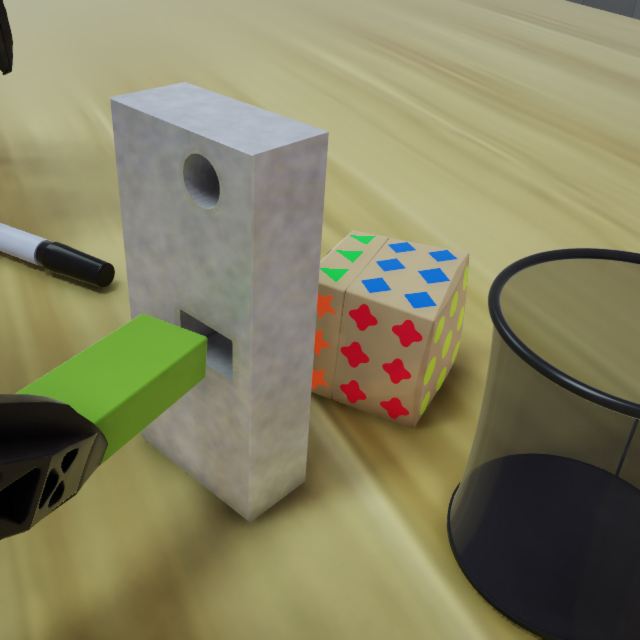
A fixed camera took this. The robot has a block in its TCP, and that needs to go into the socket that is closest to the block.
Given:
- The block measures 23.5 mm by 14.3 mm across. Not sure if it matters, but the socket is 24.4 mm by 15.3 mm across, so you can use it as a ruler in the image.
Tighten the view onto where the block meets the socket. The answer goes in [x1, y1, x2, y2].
[0, 160, 270, 430]
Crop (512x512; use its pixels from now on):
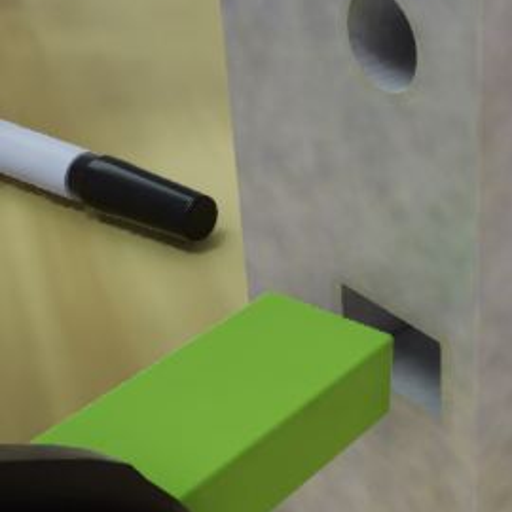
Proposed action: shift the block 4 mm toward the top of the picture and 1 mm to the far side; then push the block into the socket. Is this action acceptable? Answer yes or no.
No. That move goes the wrong way. Tilt the block's back end 7° toward the top of the picture and 15° to the far side, pivoting on its leading end. Shift the block 4 mm toward the bottom of the picture and 1 mm to the far side. Then slide it straight in.
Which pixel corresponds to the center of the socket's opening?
(390, 350)
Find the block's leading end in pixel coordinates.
(330, 350)
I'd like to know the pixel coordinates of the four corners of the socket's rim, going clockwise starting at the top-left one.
(340, 282), (440, 343), (441, 420), (344, 357)
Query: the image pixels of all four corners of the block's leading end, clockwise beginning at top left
(270, 288), (396, 335), (391, 412), (269, 364)
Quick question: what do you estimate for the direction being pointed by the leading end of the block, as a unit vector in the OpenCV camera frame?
[0.42, -0.40, 0.81]
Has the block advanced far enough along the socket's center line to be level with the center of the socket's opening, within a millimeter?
No
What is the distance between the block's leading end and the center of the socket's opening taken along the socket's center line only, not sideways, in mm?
11 mm
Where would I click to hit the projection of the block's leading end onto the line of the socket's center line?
(339, 376)
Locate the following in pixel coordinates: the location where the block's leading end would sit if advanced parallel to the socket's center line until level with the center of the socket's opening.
(382, 325)
